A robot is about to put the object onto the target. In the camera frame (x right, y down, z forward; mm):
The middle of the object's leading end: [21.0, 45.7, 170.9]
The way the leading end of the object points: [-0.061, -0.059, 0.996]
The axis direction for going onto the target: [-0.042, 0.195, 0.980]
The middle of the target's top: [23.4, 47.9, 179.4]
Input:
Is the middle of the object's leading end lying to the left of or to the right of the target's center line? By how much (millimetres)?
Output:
left, 2.8 mm
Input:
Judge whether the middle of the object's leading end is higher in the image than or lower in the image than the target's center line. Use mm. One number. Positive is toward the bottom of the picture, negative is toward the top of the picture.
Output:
-0.5
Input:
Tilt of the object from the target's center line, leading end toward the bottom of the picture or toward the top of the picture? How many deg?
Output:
up, 14.6 degrees
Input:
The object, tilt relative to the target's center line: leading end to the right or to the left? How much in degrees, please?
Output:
left, 1.2 degrees
